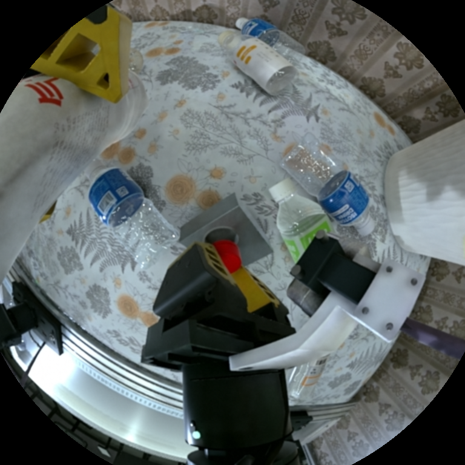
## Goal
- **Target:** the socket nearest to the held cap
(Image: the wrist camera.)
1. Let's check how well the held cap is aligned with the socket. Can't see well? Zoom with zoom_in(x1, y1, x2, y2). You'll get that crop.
zoom_in(160, 200, 260, 300)
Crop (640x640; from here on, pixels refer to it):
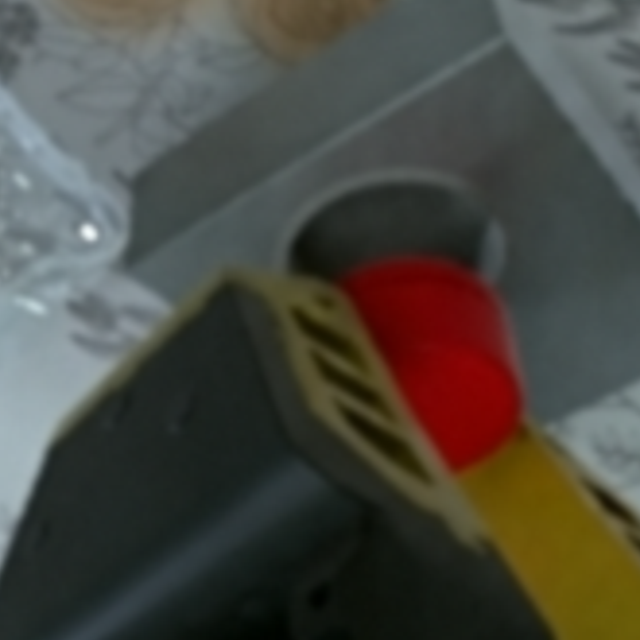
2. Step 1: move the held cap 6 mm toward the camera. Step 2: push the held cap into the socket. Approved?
No. Tilt the held cap's back end 4 degrees away from the camera, pivoting on its leading end. Then make that move, and slide it straight in.
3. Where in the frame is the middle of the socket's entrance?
[395, 264]
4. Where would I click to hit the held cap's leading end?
[405, 335]
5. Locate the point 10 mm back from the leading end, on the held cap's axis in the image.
[412, 385]
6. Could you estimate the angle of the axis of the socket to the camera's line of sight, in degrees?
45 degrees
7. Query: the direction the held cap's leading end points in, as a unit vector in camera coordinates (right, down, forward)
[-0.14, -0.62, 0.77]
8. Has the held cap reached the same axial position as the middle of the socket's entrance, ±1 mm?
no
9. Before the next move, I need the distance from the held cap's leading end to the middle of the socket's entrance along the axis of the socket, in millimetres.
8 mm
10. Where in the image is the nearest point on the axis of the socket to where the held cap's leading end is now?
[402, 306]
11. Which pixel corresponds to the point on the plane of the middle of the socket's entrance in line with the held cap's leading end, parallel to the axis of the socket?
[399, 293]
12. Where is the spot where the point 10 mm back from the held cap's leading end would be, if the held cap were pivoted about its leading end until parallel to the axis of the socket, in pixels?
[413, 388]
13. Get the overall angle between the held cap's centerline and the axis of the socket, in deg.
4 degrees
